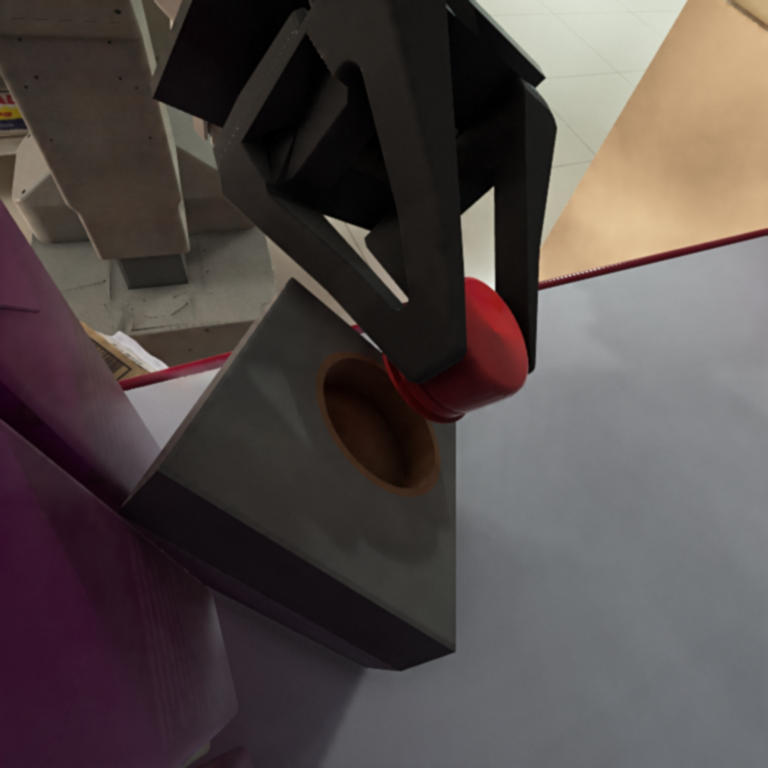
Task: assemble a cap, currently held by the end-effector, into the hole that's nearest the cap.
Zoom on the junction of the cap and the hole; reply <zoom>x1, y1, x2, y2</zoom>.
<zoom>220, 230, 530, 540</zoom>
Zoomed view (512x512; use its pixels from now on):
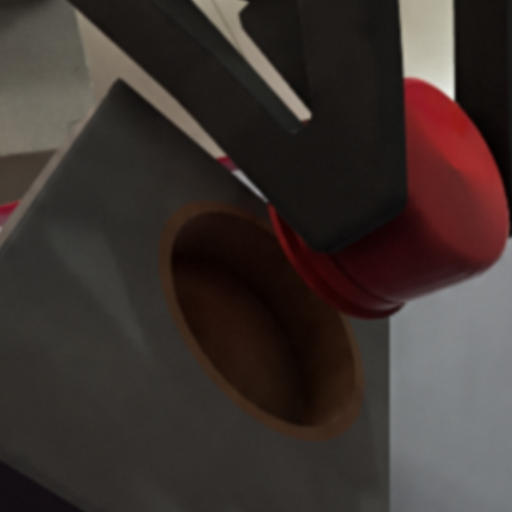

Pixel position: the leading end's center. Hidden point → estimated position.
(341,219)

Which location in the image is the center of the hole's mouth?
(269,312)

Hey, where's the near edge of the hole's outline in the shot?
(209,361)

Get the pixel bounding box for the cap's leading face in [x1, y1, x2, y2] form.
[263, 123, 408, 321]

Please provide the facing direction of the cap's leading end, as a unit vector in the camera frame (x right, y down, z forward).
[-0.68, 0.34, 0.65]

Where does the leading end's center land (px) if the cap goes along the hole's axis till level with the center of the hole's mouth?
(270,276)

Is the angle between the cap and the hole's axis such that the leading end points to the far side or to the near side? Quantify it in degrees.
far side, 11°

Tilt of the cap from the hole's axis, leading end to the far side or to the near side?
far side

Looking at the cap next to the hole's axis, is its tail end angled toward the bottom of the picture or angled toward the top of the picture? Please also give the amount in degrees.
down, 10°

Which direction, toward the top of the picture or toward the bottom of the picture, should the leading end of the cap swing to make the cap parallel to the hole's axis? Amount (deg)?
down, 10°

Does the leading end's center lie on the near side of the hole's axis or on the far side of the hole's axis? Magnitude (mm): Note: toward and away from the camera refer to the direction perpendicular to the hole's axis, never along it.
far side, 6.9 mm

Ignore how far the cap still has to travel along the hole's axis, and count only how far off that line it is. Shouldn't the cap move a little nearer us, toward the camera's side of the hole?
Yes
